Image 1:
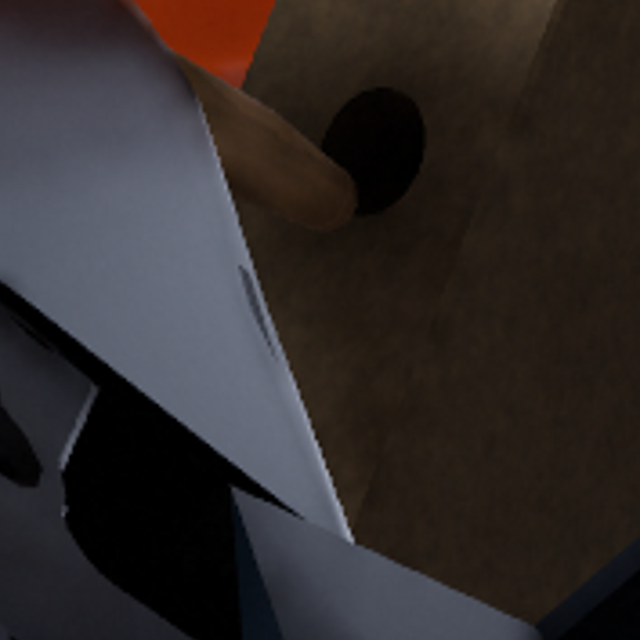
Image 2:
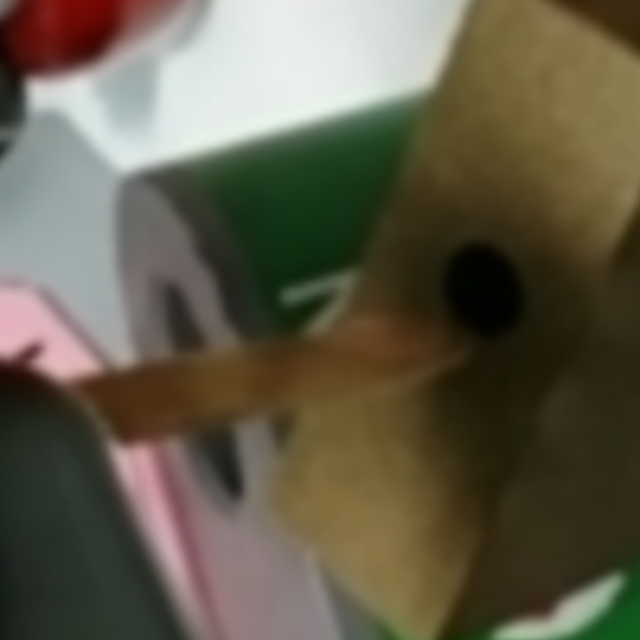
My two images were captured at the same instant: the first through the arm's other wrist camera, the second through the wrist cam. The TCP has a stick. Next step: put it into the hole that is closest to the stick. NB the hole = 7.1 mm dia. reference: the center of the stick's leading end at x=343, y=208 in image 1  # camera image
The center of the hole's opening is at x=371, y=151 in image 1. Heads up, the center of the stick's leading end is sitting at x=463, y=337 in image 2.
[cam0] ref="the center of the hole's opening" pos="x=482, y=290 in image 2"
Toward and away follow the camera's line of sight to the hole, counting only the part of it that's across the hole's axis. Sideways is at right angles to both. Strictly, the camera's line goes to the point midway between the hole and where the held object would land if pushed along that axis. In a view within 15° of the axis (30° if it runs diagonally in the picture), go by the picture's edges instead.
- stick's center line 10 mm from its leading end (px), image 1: x=230, y=142
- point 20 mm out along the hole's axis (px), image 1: x=131, y=42
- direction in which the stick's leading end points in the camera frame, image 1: [0.54, 0.41, 0.73]
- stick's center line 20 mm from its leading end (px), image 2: x=298, y=371
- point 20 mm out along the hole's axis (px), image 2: x=311, y=340
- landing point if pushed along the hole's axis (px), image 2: x=475, y=333
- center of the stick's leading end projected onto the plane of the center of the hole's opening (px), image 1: x=359, y=215

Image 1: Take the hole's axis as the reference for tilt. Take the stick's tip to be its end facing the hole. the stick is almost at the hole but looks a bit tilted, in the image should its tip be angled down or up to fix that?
its tip should be angled up.

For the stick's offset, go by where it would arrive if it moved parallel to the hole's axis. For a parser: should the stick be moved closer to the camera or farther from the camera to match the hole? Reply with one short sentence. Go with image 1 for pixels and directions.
It should be moved farther from the camera.

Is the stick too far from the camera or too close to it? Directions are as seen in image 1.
Too close to the camera, by 1.0 mm.
